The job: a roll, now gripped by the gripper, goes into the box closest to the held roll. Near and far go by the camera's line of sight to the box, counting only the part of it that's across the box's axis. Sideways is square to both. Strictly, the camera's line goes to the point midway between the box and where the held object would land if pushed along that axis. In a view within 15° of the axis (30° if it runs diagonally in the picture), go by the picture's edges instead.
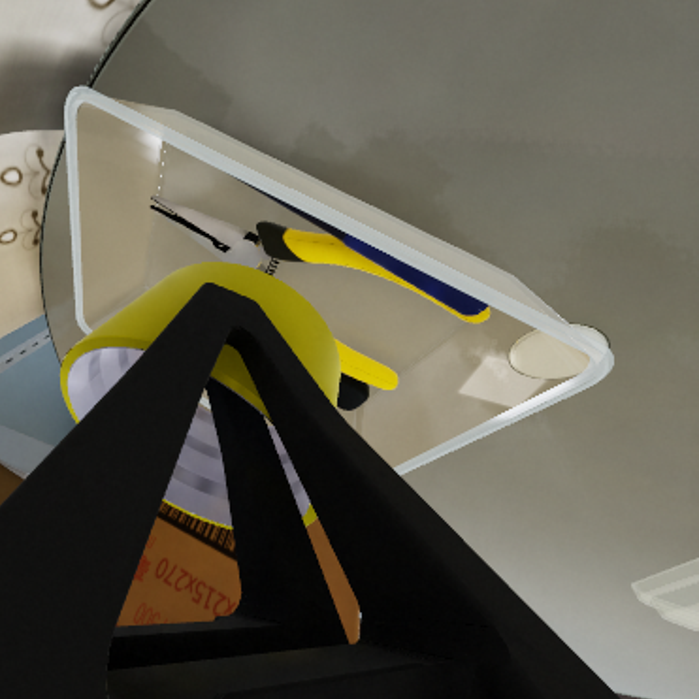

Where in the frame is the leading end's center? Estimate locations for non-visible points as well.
(230, 361)
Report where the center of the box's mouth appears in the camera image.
(244, 340)
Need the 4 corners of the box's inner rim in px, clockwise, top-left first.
(65, 89), (619, 368), (353, 494), (78, 328)
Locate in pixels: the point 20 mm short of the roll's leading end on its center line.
(210, 394)
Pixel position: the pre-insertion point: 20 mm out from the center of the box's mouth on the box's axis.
(224, 372)
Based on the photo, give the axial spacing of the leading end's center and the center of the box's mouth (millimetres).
3
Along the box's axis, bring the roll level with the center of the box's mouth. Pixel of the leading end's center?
(232, 357)
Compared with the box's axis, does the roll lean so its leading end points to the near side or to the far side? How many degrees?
0°
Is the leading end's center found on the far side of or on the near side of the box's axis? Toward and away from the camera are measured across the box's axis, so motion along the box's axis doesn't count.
Far side
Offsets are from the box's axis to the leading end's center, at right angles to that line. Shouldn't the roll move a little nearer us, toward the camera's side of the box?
Yes
